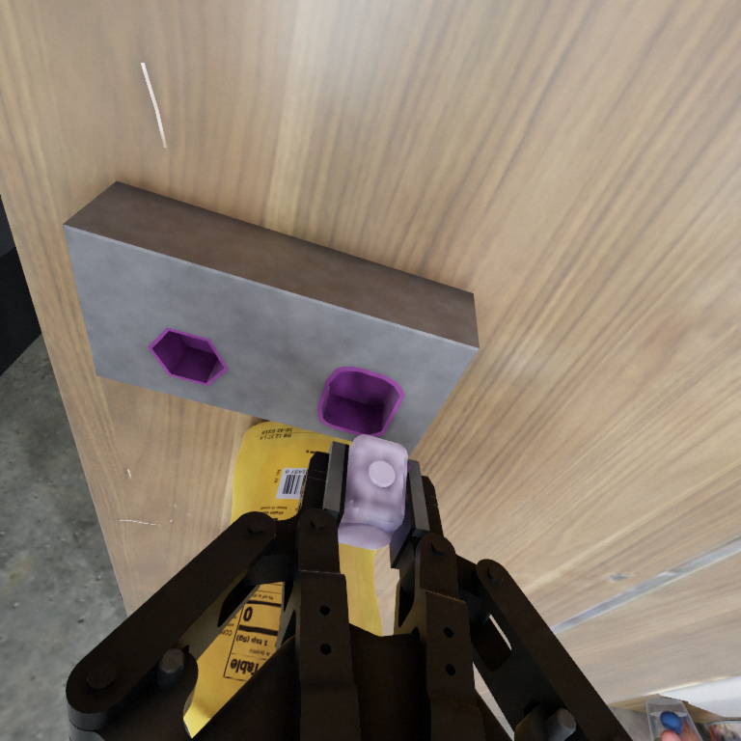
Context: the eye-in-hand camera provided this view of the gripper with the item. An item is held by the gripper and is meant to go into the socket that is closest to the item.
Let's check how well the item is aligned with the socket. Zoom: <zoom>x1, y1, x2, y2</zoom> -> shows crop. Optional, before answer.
<zoom>220, 370, 470, 620</zoom>
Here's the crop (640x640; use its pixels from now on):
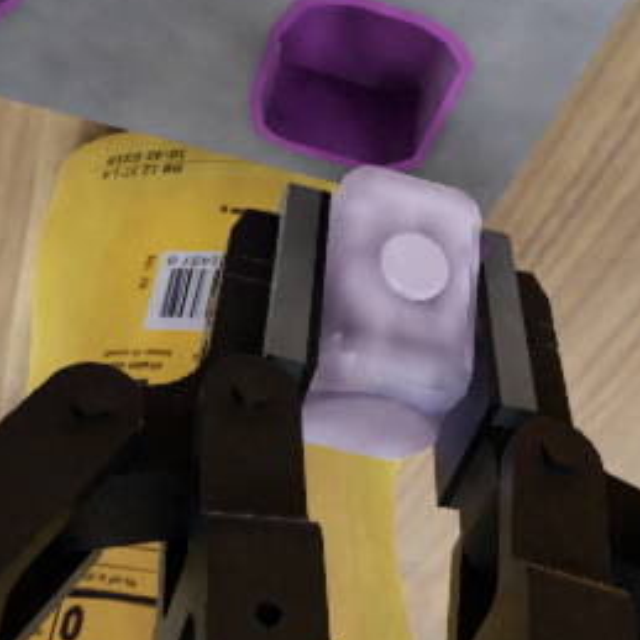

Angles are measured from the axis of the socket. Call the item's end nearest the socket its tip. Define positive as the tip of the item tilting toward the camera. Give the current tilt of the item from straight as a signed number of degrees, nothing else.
4

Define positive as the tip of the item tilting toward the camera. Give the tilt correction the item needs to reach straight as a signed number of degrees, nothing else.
-4

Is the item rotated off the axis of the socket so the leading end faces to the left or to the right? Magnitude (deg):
0 deg

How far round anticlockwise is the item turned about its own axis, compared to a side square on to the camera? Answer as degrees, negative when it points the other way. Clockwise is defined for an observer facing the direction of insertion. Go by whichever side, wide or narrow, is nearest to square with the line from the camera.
-14

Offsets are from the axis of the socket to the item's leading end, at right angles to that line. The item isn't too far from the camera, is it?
Yes, it is.

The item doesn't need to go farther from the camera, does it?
No, it doesn't.

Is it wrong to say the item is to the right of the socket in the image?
No

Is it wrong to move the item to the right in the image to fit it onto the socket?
Yes

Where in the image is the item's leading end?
[390, 218]

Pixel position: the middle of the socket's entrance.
[355, 88]

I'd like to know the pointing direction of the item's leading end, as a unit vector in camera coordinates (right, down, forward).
[0.10, -0.74, 0.66]

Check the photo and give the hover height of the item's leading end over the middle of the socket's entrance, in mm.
24 mm

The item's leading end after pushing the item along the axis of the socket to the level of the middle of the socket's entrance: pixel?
[403, 102]

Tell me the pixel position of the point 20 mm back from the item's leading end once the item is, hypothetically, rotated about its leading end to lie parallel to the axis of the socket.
[377, 331]
